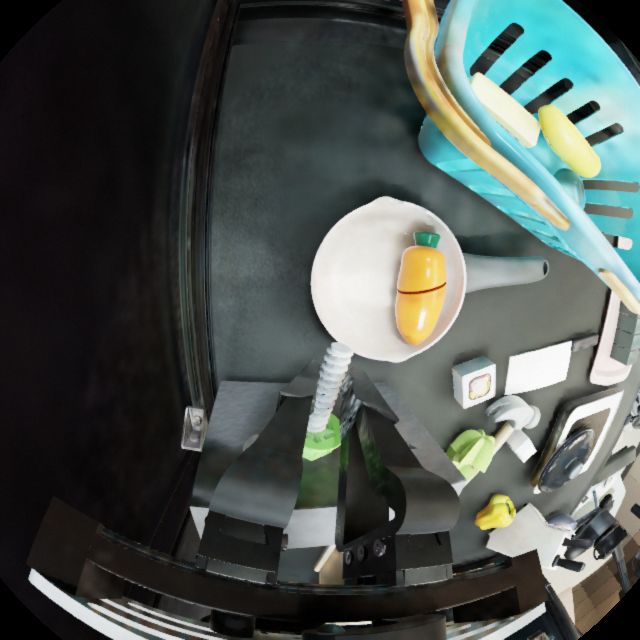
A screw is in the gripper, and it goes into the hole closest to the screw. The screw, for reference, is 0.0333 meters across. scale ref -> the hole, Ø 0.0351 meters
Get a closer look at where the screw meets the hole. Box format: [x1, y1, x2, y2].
[130, 330, 390, 590]
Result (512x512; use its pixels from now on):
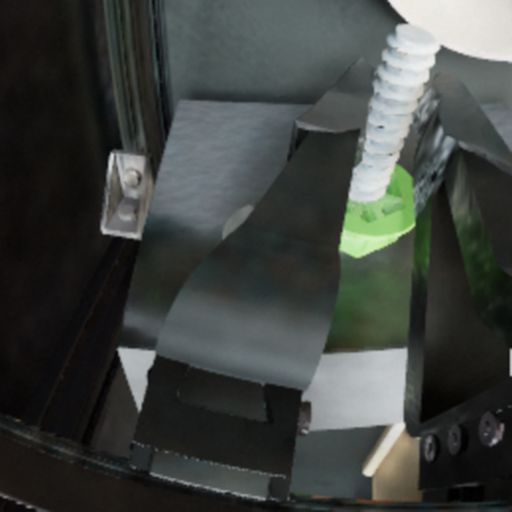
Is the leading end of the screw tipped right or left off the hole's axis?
Left
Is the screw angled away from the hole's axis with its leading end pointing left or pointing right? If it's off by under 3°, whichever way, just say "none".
Left
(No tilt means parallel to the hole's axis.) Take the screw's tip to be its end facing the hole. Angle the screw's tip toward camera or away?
toward
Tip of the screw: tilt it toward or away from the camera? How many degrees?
Toward, 6.9°
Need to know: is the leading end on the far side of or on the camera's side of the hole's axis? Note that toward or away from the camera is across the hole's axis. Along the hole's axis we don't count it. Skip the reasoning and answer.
Camera's side
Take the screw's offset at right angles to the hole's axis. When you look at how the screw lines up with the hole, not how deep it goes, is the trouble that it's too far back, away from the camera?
No
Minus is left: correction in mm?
-19 mm
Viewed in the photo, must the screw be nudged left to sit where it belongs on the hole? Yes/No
Yes
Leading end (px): x=350, y=221
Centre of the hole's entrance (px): x=283, y=235
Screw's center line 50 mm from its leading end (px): x=403, y=71
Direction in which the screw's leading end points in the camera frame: [-0.26, 0.90, 0.35]
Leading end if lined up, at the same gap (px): x=284, y=205
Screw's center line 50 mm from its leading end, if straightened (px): x=367, y=54
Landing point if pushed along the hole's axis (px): x=347, y=250
